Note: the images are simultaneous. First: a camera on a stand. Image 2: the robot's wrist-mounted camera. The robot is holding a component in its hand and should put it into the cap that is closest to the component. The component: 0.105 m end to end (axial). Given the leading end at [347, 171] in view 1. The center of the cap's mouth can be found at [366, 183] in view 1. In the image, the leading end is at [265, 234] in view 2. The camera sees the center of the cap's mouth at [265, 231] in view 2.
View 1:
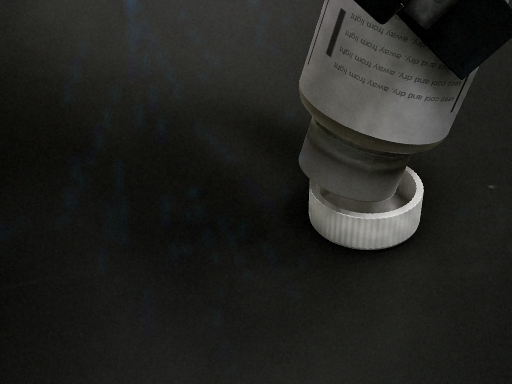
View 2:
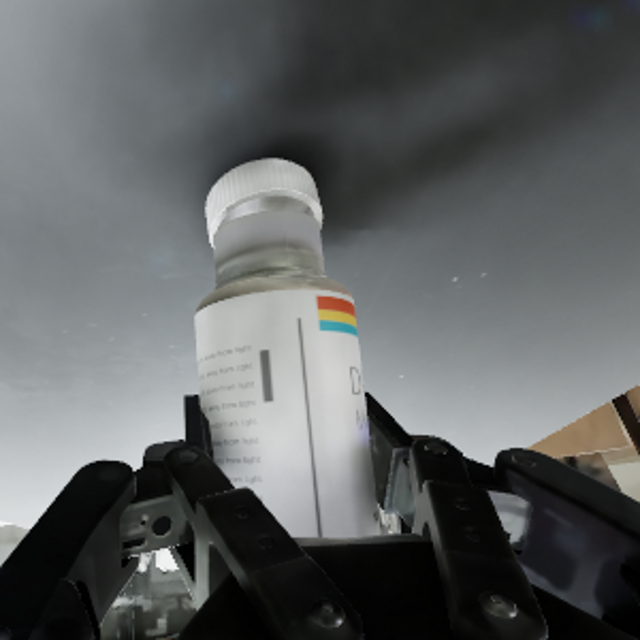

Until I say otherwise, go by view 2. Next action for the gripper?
Swing the component's back end 5 deg to the right and 15 deg toward the viewer, pivoting on its leading end. Shift the component 8.1 mm away from the viewer. Then guide it straight in.
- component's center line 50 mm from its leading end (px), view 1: [400, 36]
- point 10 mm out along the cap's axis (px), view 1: [368, 159]
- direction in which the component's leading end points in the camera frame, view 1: [-0.25, 0.81, 0.53]
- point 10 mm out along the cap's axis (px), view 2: [269, 254]
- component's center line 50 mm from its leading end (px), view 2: [278, 384]
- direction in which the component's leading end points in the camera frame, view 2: [-0.06, -0.98, 0.16]
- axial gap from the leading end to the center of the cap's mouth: 7.6 mm
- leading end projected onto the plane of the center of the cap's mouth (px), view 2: [262, 216]
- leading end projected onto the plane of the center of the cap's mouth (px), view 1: [346, 190]
